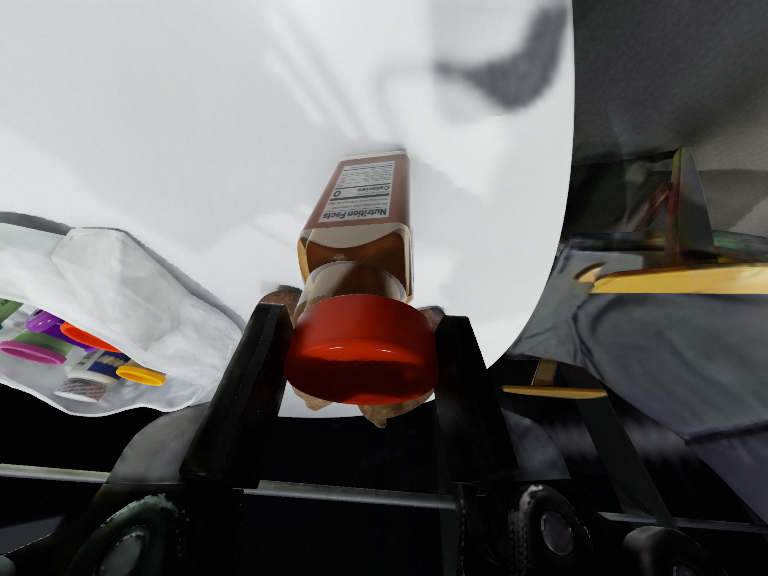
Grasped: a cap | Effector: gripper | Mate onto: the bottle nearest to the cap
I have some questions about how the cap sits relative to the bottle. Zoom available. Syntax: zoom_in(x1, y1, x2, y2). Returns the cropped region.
zoom_in(230, 220, 470, 460)
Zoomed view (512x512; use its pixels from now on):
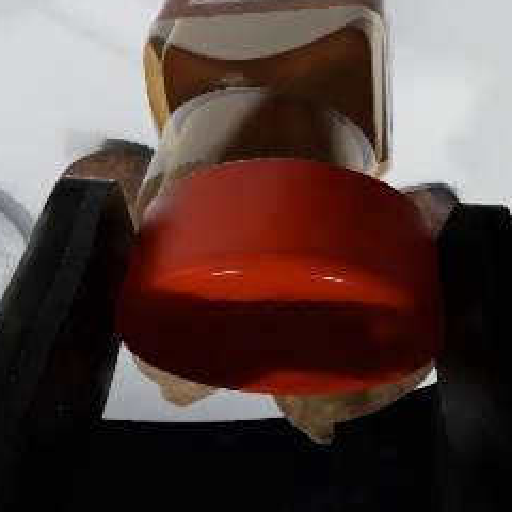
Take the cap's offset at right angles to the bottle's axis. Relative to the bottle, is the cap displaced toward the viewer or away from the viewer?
Toward the viewer
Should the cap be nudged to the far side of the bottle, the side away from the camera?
Yes
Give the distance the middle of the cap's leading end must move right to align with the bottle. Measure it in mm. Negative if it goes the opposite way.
-6
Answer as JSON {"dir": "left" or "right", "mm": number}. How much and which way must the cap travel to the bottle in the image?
{"dir": "left", "mm": 6}
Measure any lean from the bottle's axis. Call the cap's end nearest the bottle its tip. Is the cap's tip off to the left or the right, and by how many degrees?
The left, 3°
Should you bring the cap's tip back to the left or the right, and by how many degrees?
The right, 3°
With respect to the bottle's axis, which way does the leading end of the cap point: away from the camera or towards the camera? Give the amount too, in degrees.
Away, 1°
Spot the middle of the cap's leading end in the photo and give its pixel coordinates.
x=290, y=250
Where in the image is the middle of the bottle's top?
x=256, y=236
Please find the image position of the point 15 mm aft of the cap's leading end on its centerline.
x=283, y=349
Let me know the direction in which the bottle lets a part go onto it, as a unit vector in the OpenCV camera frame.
[0.07, -0.75, 0.66]
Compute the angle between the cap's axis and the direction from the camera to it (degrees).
60°
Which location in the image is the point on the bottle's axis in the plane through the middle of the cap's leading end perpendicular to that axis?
x=253, y=251
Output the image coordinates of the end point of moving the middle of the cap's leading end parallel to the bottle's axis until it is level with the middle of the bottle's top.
x=292, y=234
